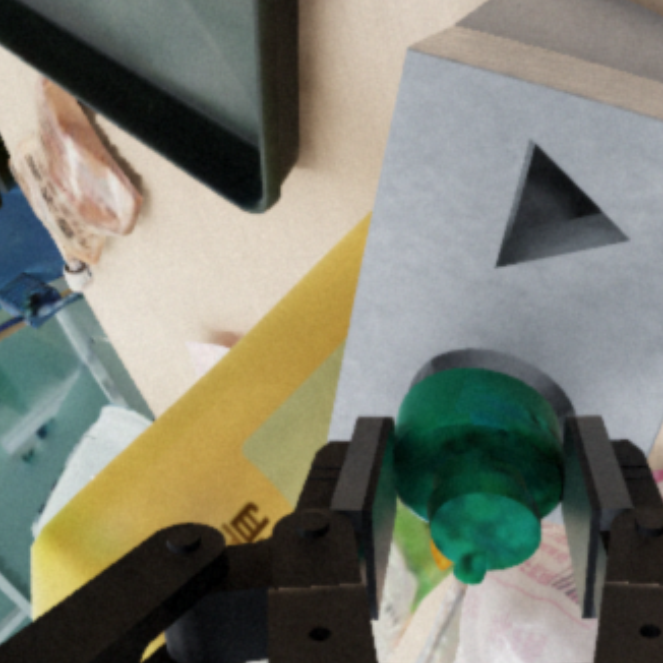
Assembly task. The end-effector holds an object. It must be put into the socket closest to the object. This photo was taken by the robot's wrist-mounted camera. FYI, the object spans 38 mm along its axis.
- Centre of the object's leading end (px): [478, 429]
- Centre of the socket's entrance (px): [492, 415]
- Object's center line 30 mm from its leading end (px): [484, 513]
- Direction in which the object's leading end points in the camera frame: [-0.01, -0.31, 0.95]
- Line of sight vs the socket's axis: 33 degrees
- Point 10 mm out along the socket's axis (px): [484, 439]
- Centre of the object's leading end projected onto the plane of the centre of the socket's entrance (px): [490, 396]

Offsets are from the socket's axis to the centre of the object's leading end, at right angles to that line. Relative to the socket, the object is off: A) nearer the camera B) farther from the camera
A

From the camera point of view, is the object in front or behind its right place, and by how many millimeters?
In front, 4.8 mm

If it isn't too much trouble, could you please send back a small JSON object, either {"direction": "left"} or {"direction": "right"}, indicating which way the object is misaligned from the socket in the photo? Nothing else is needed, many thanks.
{"direction": "left"}

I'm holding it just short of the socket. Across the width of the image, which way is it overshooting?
To the left.

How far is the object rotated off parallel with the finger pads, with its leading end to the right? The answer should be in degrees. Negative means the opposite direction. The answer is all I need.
-1

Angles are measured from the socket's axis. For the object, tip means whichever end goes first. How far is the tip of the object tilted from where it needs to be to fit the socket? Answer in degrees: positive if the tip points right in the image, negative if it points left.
-12°

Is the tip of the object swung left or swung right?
It's swung left.

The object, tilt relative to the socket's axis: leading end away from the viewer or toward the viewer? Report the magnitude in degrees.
Away, 5 degrees
